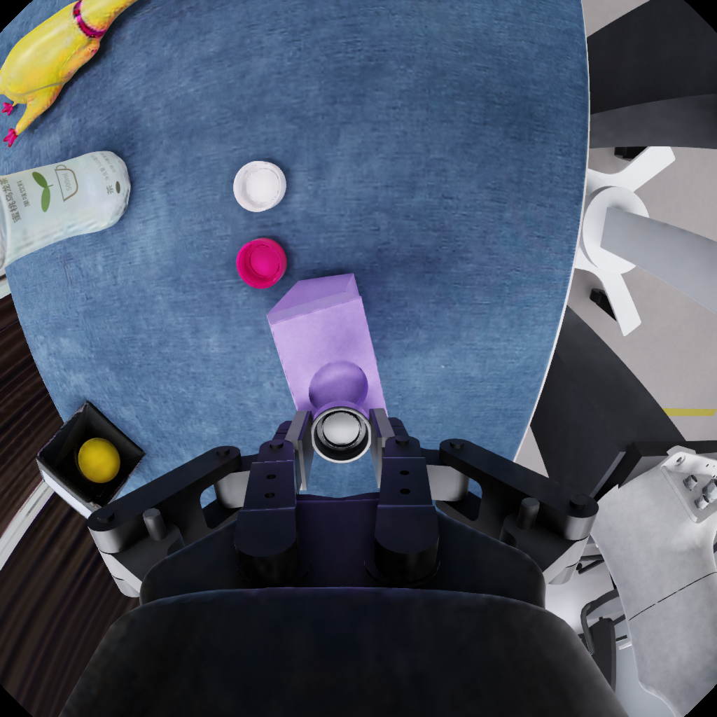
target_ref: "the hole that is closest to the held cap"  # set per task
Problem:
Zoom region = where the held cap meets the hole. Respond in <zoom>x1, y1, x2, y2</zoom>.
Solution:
<zoom>200, 340, 390, 530</zoom>
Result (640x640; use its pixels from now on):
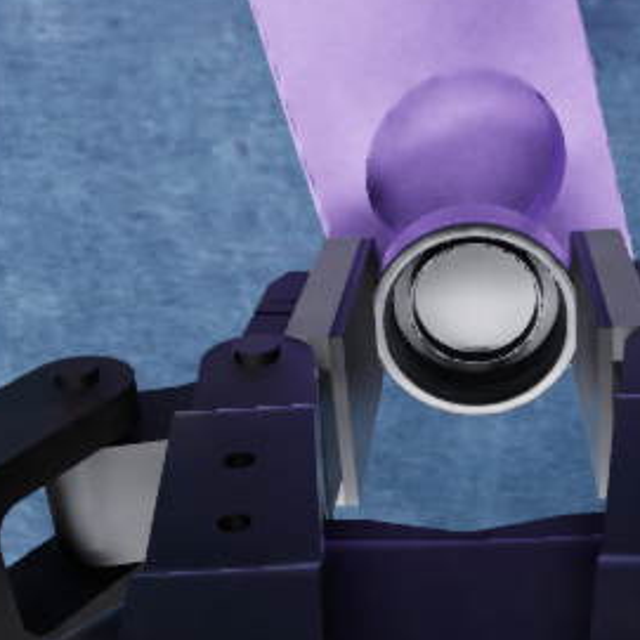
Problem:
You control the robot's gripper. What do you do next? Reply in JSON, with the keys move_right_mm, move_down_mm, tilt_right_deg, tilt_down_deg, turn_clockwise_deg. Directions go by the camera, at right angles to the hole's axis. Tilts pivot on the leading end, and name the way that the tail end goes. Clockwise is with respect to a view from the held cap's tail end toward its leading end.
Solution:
{"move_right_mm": 0.6, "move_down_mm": -17.9, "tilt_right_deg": 16, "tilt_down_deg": 5, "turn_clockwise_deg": 0}
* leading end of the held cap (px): [475, 294]
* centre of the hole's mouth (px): [468, 168]
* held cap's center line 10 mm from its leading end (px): [475, 322]
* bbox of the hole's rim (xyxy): [366, 68, 566, 263]
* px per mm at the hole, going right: 6.8
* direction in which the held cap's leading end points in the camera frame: [-0.05, -0.18, 0.98]
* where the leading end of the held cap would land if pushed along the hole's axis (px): [466, 281]
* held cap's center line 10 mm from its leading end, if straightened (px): [495, 326]
